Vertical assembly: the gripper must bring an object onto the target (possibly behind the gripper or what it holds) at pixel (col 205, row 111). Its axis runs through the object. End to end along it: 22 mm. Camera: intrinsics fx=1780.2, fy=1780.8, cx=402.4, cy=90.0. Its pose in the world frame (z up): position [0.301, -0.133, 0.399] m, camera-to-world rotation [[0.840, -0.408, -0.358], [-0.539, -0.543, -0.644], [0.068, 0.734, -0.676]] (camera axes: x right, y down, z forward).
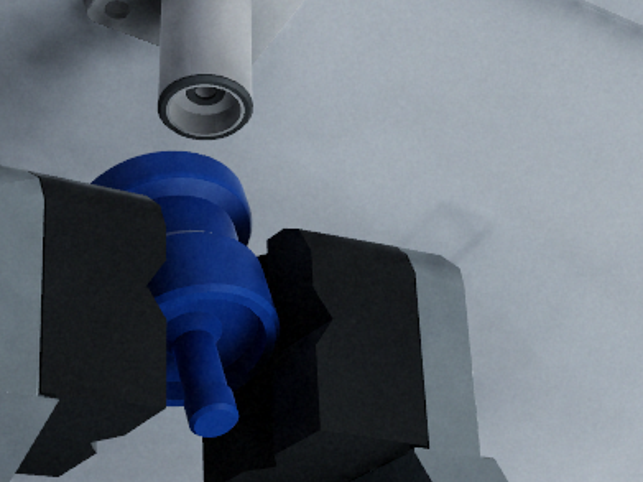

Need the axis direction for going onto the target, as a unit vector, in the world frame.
[0.00, 0.00, -1.00]

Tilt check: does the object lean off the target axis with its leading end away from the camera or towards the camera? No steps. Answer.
Away

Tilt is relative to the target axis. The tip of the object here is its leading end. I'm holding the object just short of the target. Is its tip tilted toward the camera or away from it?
Away from the camera.

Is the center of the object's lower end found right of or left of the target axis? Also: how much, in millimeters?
3.9 mm left

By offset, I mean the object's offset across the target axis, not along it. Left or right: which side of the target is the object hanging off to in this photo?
left

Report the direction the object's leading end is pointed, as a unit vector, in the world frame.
[-0.24, 0.04, -0.97]

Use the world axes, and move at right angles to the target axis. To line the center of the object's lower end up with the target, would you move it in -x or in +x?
+x

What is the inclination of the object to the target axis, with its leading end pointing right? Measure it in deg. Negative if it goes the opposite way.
-12

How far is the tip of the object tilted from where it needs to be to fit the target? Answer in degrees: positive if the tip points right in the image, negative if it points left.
-12°

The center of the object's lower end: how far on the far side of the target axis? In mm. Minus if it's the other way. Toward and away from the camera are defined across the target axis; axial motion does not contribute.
-2.9

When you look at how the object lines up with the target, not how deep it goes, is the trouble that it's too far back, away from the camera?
No

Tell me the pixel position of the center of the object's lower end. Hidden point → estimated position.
x=157, y=214

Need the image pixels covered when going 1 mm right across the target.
11.4

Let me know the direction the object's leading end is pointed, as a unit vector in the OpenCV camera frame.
[-0.29, -0.64, 0.72]

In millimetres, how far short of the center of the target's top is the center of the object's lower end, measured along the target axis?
14.0 mm

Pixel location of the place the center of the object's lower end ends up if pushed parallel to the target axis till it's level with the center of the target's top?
x=161, y=87
